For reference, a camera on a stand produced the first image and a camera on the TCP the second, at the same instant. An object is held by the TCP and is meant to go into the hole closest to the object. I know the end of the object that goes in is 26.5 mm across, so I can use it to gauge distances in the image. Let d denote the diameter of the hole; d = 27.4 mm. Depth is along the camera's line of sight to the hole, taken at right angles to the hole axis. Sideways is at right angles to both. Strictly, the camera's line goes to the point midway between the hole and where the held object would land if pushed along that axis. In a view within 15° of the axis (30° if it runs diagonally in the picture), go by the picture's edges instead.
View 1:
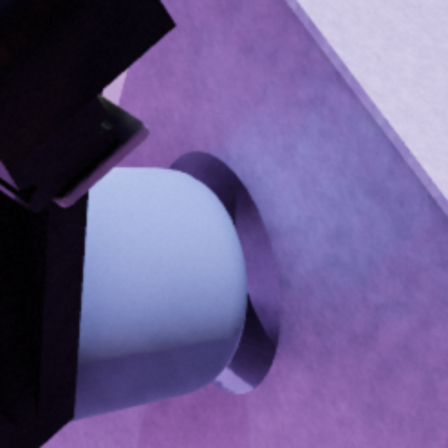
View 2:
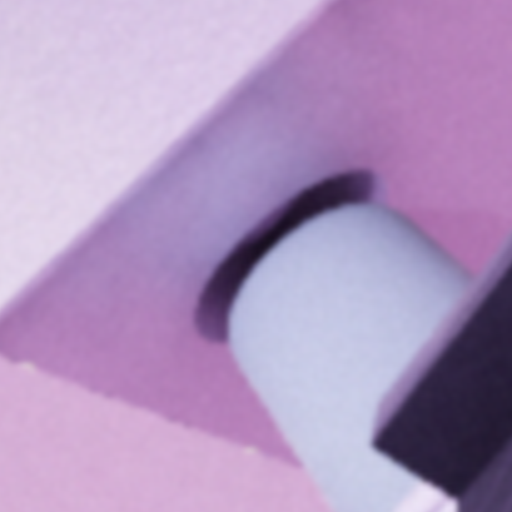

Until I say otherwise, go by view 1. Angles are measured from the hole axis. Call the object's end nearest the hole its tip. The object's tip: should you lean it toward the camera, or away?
toward

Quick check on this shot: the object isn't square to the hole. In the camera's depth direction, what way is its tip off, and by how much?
Away from the camera, 8°

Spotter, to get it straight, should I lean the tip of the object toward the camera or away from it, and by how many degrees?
Toward the camera, 8°

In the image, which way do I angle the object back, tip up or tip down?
Tip up

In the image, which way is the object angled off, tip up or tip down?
Tip down

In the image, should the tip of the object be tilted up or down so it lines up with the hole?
up
